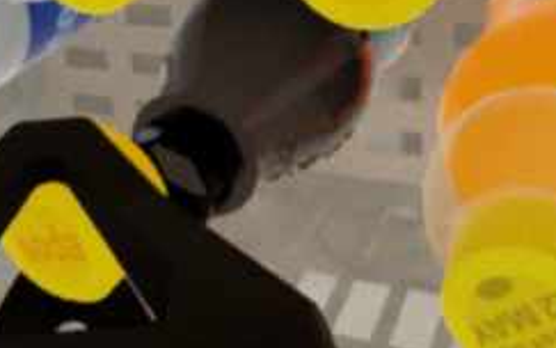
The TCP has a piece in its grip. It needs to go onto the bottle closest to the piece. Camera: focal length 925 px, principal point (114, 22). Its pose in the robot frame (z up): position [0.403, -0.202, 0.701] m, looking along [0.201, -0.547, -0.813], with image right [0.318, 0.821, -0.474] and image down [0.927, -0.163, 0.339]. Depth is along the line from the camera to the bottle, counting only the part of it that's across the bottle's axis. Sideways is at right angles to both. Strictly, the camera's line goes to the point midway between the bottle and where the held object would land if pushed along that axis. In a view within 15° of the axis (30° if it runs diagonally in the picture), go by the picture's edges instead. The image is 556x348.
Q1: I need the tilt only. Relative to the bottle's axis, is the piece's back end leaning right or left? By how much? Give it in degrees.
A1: 0 deg
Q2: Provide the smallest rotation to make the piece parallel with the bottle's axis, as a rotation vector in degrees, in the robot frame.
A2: [-8, -5, 0]
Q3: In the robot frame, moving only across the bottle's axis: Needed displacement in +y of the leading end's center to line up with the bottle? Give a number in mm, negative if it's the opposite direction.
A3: 2.2
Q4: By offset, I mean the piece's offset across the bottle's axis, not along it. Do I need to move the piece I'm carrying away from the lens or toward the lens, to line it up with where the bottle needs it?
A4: I need to move it away from the lens.
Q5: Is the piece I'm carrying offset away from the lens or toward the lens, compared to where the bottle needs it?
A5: It's offset toward the lens.
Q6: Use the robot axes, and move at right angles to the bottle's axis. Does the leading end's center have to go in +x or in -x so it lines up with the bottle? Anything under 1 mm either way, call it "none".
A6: +x
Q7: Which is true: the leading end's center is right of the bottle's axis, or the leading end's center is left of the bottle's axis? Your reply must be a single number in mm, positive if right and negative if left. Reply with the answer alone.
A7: -8.8
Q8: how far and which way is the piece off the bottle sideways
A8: 8.8 mm left
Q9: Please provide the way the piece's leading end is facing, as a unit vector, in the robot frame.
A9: [-0.09, 0.14, -0.99]
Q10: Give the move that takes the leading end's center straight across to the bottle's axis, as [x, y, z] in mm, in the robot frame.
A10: [9.1, 2.2, 0.0]
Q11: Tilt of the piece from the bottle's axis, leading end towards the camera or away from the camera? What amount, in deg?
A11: towards, 10 deg
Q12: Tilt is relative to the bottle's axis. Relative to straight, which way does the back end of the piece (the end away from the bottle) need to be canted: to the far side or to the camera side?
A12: Camera side
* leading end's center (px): (106, 182)
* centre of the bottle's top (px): (163, 188)
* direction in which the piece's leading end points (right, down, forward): [0.55, -0.44, 0.71]
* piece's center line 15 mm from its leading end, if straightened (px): (66, 223)
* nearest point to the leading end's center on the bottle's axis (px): (131, 224)
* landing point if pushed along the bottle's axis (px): (140, 149)
